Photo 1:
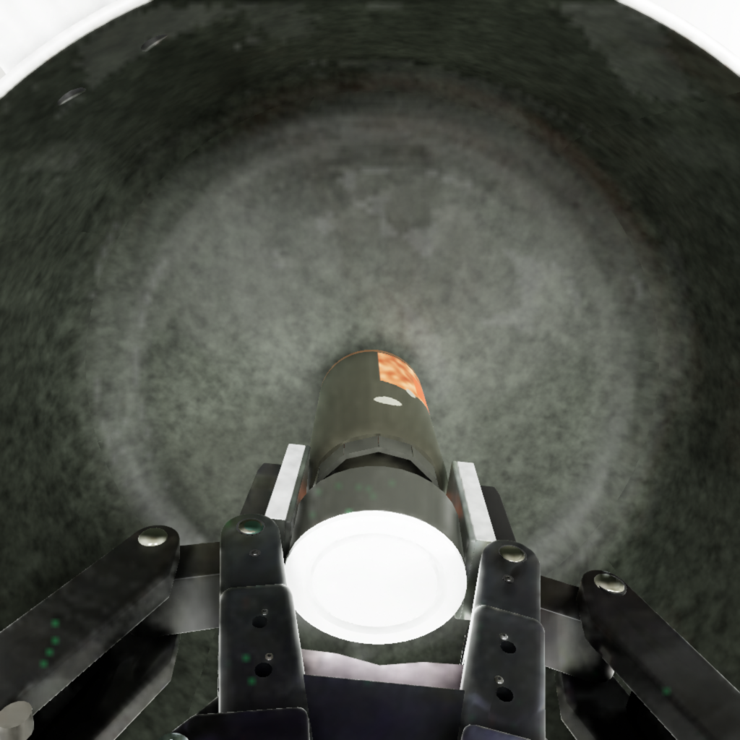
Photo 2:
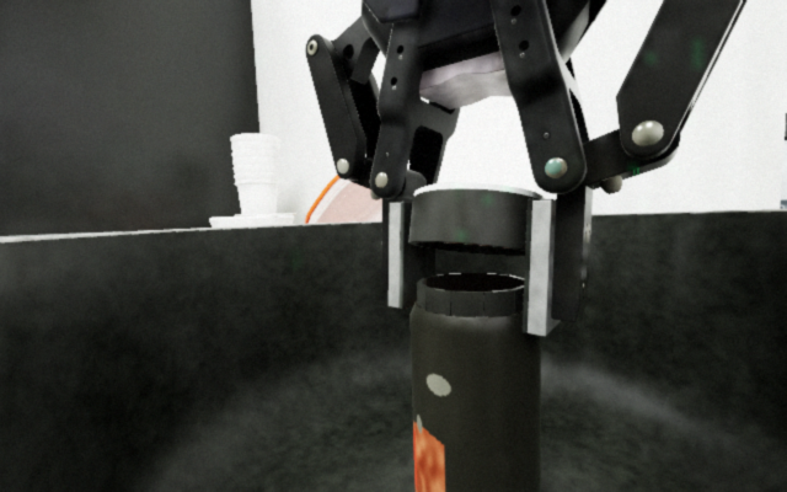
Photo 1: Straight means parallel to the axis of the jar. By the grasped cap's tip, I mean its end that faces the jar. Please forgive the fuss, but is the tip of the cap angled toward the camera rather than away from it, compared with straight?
Yes
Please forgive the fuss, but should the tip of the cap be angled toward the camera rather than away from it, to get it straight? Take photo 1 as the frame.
No
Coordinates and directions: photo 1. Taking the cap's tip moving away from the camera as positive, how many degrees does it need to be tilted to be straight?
11°
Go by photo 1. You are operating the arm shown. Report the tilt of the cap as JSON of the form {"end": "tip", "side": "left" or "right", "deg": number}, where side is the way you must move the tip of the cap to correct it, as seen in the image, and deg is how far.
{"end": "tip", "side": "left", "deg": 3}
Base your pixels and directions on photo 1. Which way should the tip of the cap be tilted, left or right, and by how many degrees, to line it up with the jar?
Left, 3 degrees
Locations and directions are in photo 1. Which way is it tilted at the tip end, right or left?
right
